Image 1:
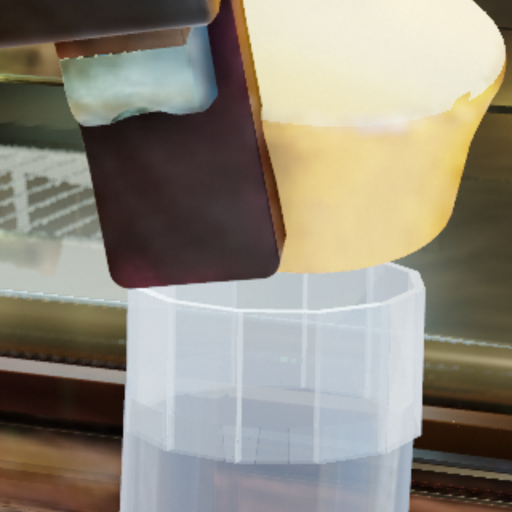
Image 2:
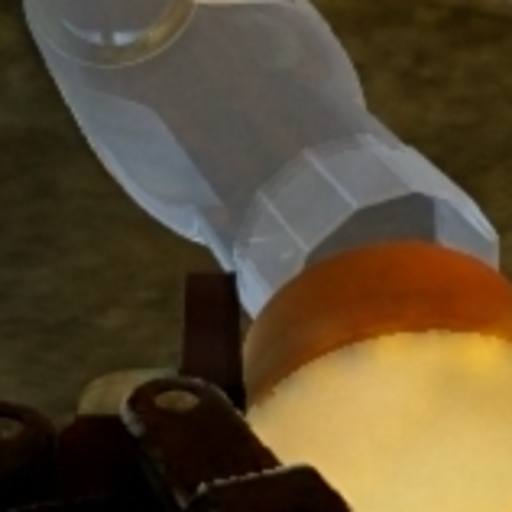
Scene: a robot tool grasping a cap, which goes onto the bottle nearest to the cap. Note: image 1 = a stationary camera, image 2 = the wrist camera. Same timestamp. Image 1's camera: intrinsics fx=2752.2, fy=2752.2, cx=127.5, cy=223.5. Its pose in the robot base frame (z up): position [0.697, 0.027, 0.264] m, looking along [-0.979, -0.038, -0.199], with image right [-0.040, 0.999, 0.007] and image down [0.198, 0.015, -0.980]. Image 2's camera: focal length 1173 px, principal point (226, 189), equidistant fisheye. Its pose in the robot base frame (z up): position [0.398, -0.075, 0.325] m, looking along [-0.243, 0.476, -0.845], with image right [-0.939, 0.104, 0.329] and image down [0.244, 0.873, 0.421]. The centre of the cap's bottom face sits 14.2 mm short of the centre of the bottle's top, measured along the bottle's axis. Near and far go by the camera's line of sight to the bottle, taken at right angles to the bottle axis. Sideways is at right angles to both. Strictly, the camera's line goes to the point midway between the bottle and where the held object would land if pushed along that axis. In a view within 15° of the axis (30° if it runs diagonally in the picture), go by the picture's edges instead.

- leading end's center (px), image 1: (283, 186)
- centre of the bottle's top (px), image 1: (272, 278)
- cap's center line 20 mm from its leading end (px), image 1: (296, 50)
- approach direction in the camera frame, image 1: [-0.01, 0.98, 0.20]
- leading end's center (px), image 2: (389, 364)
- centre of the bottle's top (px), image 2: (393, 297)
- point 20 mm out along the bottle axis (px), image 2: (452, 364)
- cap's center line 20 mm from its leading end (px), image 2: (407, 458)
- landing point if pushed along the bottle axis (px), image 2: (350, 316)
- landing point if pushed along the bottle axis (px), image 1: (281, 291)
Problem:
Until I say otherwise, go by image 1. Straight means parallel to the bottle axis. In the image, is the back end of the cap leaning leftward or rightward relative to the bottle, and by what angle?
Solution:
Rightward, 4°
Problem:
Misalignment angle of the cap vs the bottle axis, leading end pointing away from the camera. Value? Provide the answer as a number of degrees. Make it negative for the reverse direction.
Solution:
18
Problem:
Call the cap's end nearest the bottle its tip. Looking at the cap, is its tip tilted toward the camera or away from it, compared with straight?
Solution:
away
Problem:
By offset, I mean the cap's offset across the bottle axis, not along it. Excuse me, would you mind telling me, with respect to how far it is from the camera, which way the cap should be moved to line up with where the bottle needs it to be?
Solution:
Farther from the camera
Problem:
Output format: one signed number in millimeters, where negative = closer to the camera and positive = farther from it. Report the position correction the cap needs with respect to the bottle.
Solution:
7.7
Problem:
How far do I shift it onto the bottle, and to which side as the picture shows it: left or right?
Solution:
1.2 mm to the left
